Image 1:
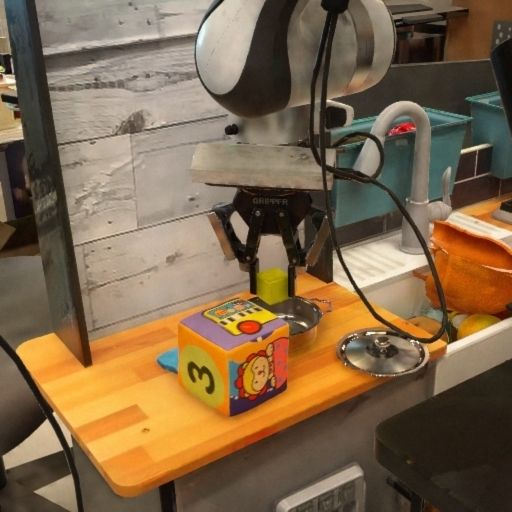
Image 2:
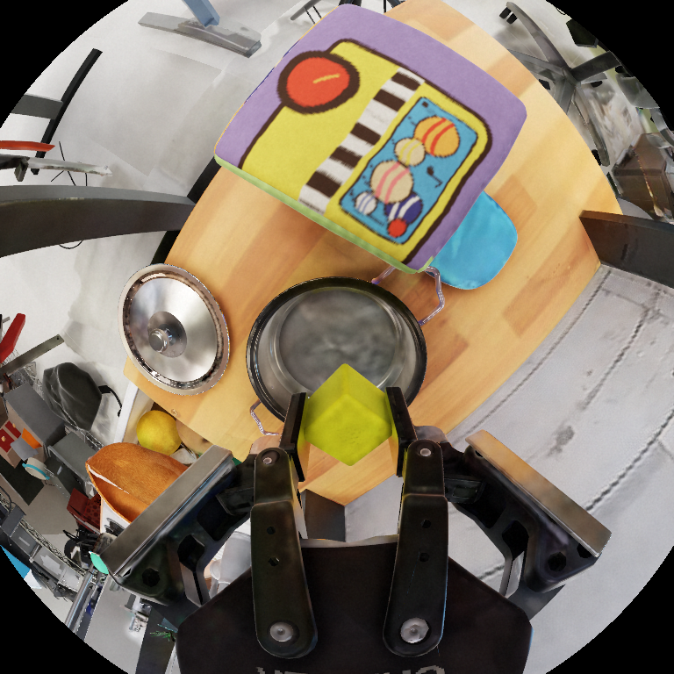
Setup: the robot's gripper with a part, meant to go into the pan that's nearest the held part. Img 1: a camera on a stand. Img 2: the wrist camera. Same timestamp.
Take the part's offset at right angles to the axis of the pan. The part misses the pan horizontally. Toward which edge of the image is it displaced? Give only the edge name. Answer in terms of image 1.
left

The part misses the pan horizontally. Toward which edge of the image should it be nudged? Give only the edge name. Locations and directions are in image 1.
right

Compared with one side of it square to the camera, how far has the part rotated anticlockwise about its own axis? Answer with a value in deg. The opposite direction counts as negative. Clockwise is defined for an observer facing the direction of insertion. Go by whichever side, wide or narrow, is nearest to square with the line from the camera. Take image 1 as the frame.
33.7

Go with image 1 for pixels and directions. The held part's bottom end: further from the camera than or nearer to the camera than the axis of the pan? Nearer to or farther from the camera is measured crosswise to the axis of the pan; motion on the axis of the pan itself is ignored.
further

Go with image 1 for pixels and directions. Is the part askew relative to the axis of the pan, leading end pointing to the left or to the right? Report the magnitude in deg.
right, 0.2 deg

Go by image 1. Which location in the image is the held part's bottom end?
(273, 297)

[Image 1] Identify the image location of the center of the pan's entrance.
(277, 313)

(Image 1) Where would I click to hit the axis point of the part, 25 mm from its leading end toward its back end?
(272, 277)

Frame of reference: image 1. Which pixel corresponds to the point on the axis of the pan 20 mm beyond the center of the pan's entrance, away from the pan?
(276, 298)

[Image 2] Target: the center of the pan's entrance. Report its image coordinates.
(336, 370)

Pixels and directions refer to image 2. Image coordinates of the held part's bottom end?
(347, 397)

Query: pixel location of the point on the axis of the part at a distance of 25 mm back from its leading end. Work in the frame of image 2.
(348, 429)

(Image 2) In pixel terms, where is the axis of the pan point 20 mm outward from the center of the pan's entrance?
(335, 390)

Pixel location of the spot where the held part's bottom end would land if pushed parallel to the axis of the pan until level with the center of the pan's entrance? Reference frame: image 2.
(346, 379)

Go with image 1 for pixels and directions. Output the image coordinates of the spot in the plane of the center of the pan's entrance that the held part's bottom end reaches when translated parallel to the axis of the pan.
(273, 310)
